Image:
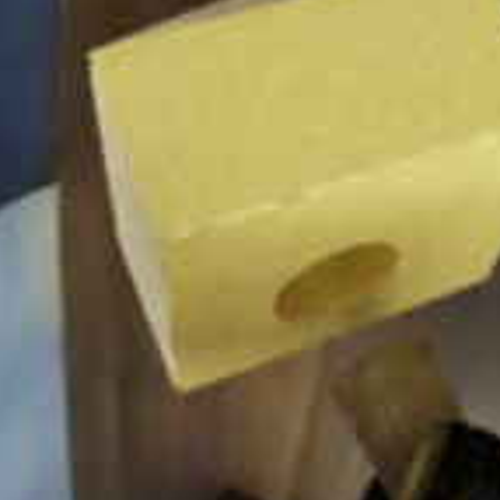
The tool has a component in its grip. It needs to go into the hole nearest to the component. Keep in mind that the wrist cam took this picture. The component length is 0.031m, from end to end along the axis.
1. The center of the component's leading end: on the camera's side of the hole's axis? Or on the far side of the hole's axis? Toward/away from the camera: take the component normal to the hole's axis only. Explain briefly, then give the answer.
Leading end at [381, 369], hole at [337, 283]
Gap along the axis ≈ 13.5 mm
Pushed straight in, it lands at [349, 306]
Its miss has a component of 26.3 px away from the camera
Scale that way ≈ 2.06 px/mm
Offset = 26.3 / 2.06 = 12.8 mm
Final answer: far side
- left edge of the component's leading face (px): [328, 396]
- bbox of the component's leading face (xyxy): [328, 336, 432, 400]
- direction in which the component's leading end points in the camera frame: [-0.41, -0.77, 0.48]
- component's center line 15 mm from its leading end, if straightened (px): [418, 443]
